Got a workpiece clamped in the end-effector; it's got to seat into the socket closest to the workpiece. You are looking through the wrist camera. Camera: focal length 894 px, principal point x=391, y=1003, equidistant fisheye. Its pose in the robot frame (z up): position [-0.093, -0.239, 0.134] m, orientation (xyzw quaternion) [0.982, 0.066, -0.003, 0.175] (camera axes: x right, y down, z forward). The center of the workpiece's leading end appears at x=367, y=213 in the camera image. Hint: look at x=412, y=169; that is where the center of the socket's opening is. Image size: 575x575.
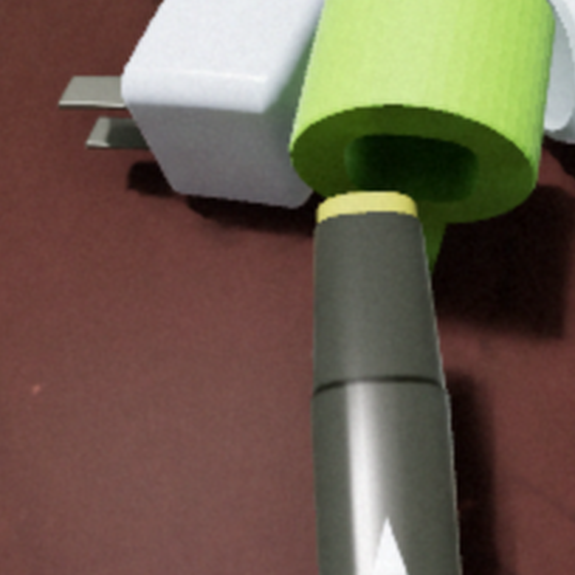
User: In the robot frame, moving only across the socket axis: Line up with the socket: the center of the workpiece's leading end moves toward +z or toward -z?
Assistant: -z
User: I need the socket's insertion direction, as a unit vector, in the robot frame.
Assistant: [0.00, 1.00, 0.00]
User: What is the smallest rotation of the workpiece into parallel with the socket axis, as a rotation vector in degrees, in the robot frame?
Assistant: [1, 0, -11]
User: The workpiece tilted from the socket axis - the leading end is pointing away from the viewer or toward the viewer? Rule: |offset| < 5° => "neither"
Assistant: neither
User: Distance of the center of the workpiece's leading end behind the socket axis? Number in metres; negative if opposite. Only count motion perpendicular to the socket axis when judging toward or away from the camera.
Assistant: -0.0033
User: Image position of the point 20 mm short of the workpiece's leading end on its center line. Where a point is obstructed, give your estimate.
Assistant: x=376, y=358
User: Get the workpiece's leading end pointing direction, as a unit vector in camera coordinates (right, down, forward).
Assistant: [-0.06, -0.95, -0.32]
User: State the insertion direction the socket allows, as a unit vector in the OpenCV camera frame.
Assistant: [0.13, -0.93, -0.34]
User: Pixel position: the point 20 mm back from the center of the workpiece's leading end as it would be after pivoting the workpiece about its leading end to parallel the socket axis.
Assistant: x=342, y=359
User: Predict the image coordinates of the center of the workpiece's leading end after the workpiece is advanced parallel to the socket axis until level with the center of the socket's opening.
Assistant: x=378, y=151
